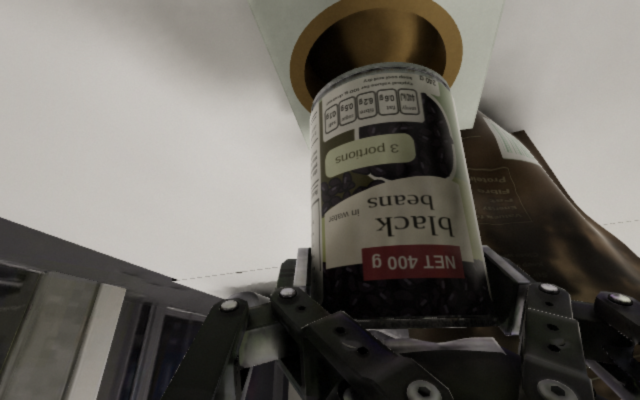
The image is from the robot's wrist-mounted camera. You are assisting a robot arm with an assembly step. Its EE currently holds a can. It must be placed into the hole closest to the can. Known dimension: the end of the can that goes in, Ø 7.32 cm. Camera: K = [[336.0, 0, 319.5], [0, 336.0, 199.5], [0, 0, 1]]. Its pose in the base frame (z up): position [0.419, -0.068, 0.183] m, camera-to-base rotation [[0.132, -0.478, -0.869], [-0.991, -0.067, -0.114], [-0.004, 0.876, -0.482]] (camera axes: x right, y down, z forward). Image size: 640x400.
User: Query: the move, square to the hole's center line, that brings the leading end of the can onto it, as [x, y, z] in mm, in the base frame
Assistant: [5.6, 3.0, 0.0]

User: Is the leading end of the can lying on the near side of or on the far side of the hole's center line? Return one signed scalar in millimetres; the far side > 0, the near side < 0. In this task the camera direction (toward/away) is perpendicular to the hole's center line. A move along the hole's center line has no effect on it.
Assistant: 6.3

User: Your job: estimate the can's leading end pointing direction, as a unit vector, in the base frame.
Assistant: [0.14, 0.04, -0.99]

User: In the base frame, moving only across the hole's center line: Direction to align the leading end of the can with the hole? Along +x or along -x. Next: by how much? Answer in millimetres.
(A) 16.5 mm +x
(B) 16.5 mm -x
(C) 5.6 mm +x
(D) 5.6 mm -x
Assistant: C

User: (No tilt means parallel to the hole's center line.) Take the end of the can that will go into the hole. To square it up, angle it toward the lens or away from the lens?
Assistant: Away from the lens

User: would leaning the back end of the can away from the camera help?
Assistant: no

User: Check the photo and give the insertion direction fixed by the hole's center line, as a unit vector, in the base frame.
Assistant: [0.00, 0.00, -1.00]

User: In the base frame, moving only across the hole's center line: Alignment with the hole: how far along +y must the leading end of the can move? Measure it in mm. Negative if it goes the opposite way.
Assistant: 3.0

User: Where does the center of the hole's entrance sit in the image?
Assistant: [373, 75]

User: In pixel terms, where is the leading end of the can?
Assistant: [378, 111]

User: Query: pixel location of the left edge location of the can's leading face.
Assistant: [312, 120]

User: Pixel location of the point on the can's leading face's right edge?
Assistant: [450, 100]

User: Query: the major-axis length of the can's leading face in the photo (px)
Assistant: 141 px

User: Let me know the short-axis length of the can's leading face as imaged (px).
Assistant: 81 px

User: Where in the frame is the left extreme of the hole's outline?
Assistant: [306, 87]

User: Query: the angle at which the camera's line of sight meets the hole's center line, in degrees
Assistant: 42°

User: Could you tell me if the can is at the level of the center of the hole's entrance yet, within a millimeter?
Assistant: No

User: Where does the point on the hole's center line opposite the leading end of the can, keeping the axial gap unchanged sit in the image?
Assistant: [376, 103]

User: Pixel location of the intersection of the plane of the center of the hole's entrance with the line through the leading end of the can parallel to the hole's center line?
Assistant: [375, 84]
